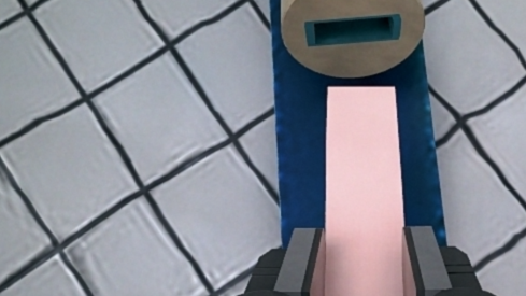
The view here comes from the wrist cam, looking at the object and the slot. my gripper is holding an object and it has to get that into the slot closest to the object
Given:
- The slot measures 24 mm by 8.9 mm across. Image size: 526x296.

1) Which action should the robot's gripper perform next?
Tilt the object's tail end 4° right and 6° towards the camera, pivoting on its leading end. Shift the object 2 mm towards the camera. Then slide it straight in.
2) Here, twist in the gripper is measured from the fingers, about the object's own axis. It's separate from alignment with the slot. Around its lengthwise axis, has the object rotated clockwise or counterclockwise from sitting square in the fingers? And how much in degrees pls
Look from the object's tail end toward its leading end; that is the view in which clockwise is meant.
1° counterclockwise
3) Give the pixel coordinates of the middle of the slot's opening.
(353, 30)
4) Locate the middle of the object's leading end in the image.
(361, 89)
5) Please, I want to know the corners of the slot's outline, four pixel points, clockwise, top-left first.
(312, 23), (393, 16), (393, 37), (315, 44)
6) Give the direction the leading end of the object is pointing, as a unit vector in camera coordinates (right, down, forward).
[-0.01, -0.86, 0.51]
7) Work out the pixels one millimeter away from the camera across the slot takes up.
2.4
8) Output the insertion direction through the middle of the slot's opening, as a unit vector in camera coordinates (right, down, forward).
[-0.09, -0.80, 0.60]
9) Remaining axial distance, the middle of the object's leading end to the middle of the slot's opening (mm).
21 mm
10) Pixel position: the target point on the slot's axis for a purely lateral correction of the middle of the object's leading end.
(359, 84)
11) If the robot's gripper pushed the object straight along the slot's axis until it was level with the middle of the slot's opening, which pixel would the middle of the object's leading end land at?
(356, 35)
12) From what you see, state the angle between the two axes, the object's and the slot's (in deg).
8
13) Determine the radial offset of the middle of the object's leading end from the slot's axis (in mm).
2
